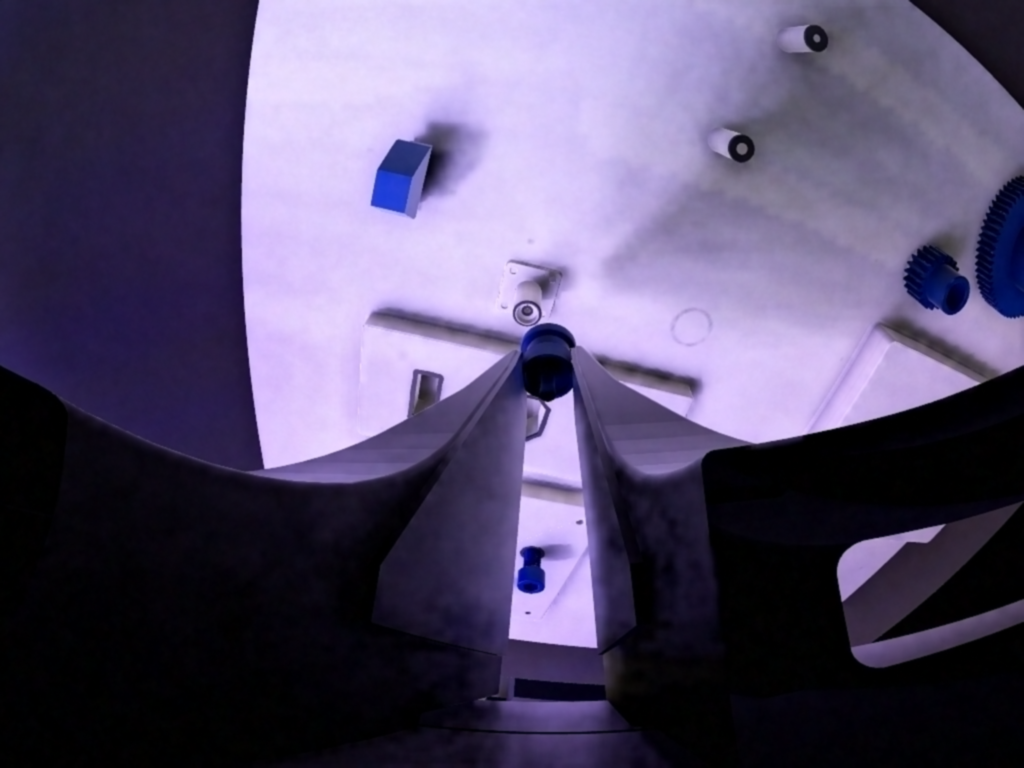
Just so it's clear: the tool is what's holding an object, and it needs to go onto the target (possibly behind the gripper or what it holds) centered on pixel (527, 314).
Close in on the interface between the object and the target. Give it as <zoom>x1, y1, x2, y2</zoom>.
<zoom>470, 290, 620, 440</zoom>
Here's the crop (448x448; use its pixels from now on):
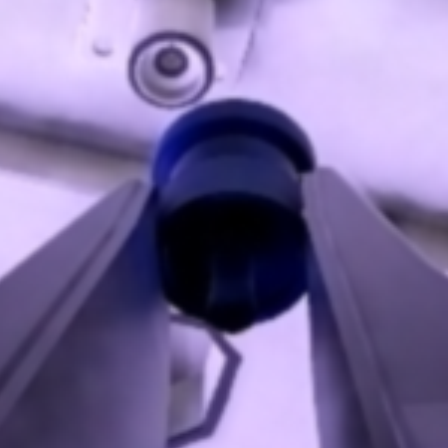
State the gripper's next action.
Move the object 6.1 mm left and 2.0 mm towards the camera. Then slide it straight on.
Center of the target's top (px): (170, 72)
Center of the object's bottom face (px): (234, 167)
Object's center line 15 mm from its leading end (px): (235, 266)
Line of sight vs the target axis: 27°
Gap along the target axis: 14.3 mm
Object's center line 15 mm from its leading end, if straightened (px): (236, 263)
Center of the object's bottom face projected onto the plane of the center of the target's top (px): (233, 92)
